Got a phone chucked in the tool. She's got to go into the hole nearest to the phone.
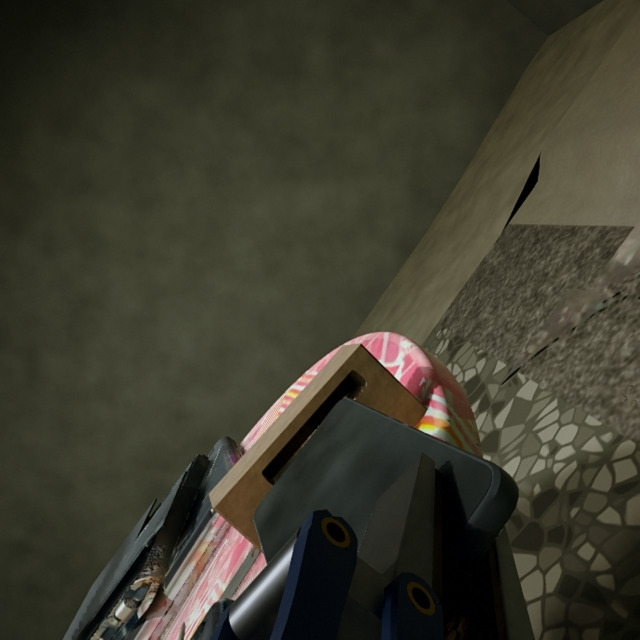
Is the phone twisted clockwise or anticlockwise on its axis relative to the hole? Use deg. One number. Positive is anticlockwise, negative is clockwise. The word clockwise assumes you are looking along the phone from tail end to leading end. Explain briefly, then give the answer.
Across its leading end, its midline runs from (261, 513) to (344, 405)
Matched to the hole, that would run from (257, 509) to (348, 408)
So it's rolled about 5° anticlockwise
Answer: +5
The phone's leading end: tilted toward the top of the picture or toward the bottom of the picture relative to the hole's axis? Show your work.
Leading end at (303, 458)
50 mm back along its center line: (325, 484)
If it were straight, that would be at (329, 476)
The difference has a component of 7.7 px toward the bottom of the picture
At about 2.44 px/mm, that's 7.7 / 2.44 = 3.2 mm
Its tail end leans asin(3.2 / 50) = 4° that way, so its leading end points toward the top of the picture
Answer: up
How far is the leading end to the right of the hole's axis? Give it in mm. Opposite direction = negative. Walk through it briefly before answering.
Leading end at (303, 458), hole at (316, 427)
Gap along the axis ≈ 34.9 mm
Pushed straight in, it lands at (290, 448)
Its miss has a component of 26.1 px to the left
Scale that way ≈ 1.73 px/mm
Offset = 26.1 / 1.73 = 15.1 mm
Answer: -15.1
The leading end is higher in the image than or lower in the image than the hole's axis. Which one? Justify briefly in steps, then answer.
Leading end at (303, 458), hole at (316, 427)
Gap along the axis ≈ 34.9 mm
Pushed straight in, it lands at (290, 448)
Its miss has a component of 20.4 px toward the bottom of the picture
Scale that way ≈ 1.79 px/mm
Offset = 20.4 / 1.79 = 11.4 mm
Answer: lower
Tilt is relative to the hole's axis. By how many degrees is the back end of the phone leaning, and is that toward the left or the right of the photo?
2°, toward the left.
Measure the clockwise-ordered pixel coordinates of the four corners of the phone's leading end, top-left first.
(337, 400), (350, 410), (268, 518), (255, 508)
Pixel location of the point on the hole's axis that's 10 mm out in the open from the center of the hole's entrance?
(320, 429)
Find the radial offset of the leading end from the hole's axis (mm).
18.9 mm
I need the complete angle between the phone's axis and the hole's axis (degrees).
4°
